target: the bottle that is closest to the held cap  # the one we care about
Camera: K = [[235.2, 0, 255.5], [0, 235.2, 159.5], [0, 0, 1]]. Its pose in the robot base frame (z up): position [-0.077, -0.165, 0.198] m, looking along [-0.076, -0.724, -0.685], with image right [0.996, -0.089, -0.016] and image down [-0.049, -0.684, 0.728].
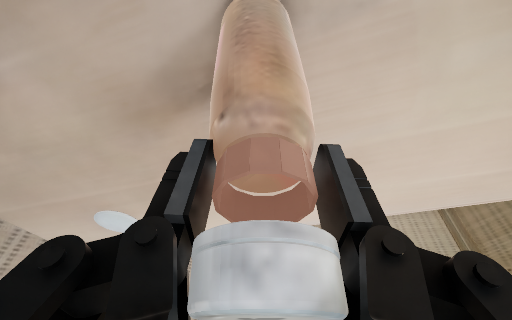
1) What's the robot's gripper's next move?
Tilt the held cap's tail end 6° towards the camera, pivoting on its leading end. Then slide it straight on.
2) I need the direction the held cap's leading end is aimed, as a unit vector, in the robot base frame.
[0.00, 0.10, -1.00]
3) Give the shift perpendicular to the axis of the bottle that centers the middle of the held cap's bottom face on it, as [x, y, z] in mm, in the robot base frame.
[0.2, 0.5, 0.0]
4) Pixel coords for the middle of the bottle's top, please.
[264, 204]
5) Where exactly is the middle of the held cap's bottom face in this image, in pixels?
[264, 248]
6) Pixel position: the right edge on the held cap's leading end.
[335, 247]
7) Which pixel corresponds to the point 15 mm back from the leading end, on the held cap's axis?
[265, 308]
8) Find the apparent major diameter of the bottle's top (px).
106 px
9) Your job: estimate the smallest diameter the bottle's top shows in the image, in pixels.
58 px
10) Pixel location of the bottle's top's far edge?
[264, 229]
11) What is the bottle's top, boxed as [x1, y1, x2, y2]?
[211, 170, 317, 228]
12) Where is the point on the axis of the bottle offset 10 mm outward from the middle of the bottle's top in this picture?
[265, 232]
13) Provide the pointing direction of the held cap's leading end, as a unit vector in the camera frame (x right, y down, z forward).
[0.01, -0.79, 0.61]
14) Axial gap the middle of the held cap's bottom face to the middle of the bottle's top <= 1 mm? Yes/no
No
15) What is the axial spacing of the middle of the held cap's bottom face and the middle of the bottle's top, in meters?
0.0146 m
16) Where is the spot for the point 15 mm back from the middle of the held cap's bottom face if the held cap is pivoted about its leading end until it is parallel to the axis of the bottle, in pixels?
[265, 307]
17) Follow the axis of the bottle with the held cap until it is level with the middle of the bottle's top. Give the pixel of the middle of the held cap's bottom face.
[264, 205]
